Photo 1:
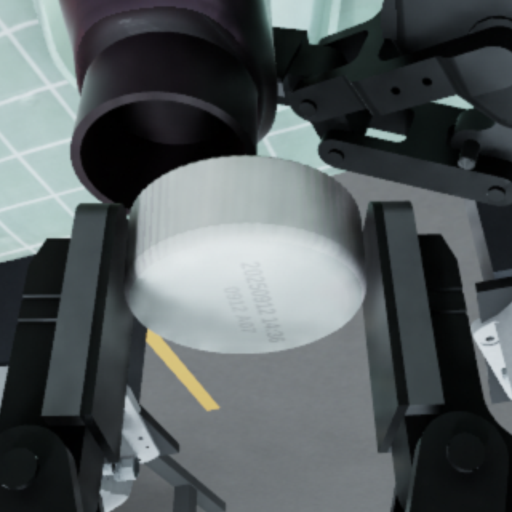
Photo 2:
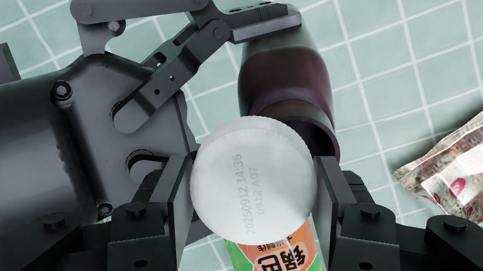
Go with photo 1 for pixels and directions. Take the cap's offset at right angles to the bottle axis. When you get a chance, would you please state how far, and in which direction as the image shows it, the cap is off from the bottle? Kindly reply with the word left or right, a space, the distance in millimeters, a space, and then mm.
right 15.5 mm

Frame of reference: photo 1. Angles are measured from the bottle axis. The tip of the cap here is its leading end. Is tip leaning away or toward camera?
toward

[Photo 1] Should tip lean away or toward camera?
away

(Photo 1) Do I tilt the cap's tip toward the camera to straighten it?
No.
